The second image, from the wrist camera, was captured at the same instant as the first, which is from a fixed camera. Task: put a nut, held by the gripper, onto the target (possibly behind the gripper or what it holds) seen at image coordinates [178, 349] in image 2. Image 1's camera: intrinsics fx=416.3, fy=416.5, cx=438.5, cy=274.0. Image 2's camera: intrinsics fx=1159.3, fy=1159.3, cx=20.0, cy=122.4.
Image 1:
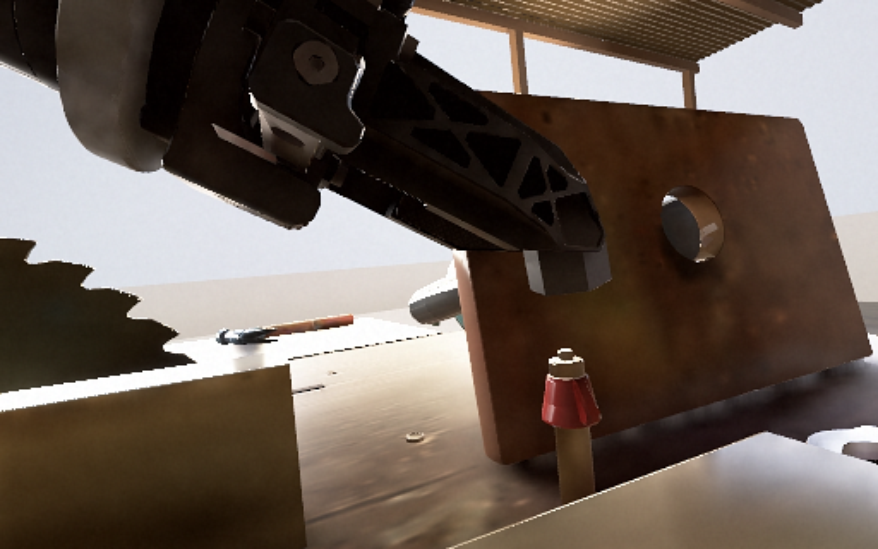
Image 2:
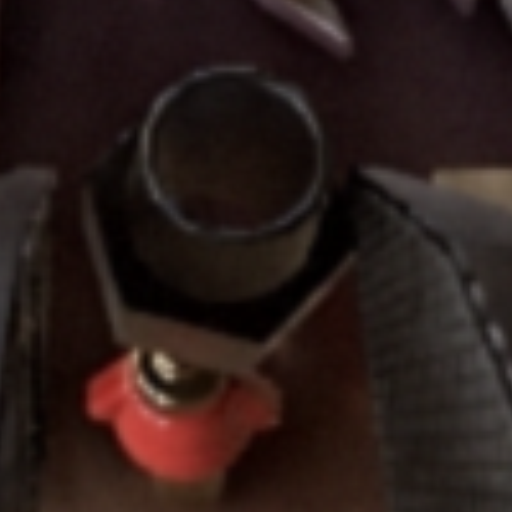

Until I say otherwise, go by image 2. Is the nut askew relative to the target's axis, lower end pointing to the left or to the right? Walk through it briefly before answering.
Lower end at [204, 257]
30 mm back along its center line: [238, 151]
If it were straight, that would be at [201, 94]
The difference has a component of 33.3 px to the right
At about 12.98 px/mm, that's 33.3 / 12.98 = 2.6 mm
Its upper end leans asin(2.6 / 30) = 5° that way, so its lower end points to the left
So: Left
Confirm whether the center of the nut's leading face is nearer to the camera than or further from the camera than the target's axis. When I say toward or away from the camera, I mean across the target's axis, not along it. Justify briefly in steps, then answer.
Image 2: lower end at [204, 257], target at [178, 349]
Image 1: lower end at [569, 285], target at [565, 350]
Let g be the gap along the axis, d the offset away from image 2's camera, and s the offset to the right in image 2
s ≈ 3.1 mm
In image 2 it looks 8.9 mm out along the axis: 0.36 g + 0.93 d - 0.03 s = 8.9
In image 1 it looks 20.1 mm out along the axis: 0.98 g + 0.13 d - 0.16 s = 20.1
Solving: g = 20.8 mm, d = 1.6 mm
So: Further
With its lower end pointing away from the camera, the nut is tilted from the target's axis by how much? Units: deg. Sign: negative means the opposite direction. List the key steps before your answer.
Lower end at [204, 257]
30 mm back along its center line: [238, 151]
If it were straight, that would be at [201, 94]
The difference has a component of 54.9 px nearer to the camera
At about 10.88 px/mm, that's 54.9 / 10.88 = 5.0 mm
Its upper end leans asin(5.0 / 30) = 10° that way, so its lower end points further from the camera
So: 10
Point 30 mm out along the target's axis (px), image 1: [556, 257]
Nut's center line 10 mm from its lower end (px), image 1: [564, 254]
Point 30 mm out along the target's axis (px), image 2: [170, 232]
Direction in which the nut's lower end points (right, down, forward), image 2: [0.06, 0.38, 0.92]
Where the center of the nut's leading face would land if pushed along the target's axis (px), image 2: [205, 335]
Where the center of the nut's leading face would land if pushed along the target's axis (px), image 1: [575, 350]
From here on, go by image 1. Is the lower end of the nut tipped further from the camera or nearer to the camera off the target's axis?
Further
